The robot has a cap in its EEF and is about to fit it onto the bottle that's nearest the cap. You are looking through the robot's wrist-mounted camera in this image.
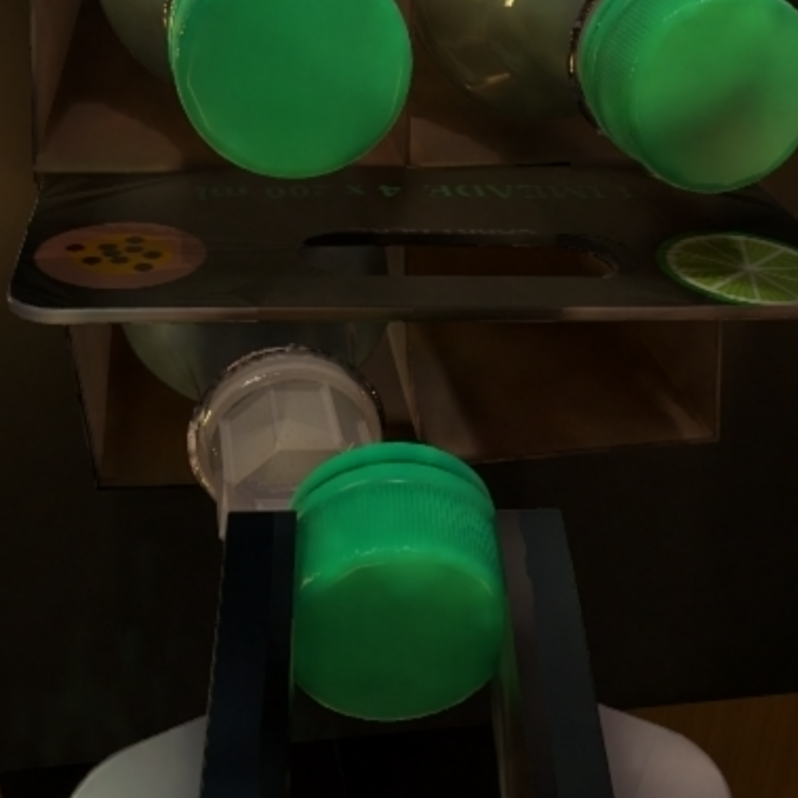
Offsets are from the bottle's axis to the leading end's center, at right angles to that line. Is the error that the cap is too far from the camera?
No
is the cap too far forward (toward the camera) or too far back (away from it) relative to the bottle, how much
too far forward, 1 mm
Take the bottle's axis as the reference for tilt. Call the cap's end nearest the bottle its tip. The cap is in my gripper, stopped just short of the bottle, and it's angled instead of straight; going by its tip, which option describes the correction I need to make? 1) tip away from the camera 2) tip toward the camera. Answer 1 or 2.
1
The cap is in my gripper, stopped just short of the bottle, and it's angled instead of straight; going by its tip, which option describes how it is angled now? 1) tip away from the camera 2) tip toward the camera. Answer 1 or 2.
2
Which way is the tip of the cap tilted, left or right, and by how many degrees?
Right, 8 degrees
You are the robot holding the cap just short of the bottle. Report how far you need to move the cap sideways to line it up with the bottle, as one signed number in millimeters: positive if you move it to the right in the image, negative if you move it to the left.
-10 mm
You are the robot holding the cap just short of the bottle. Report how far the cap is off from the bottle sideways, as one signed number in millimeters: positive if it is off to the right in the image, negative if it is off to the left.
+10 mm
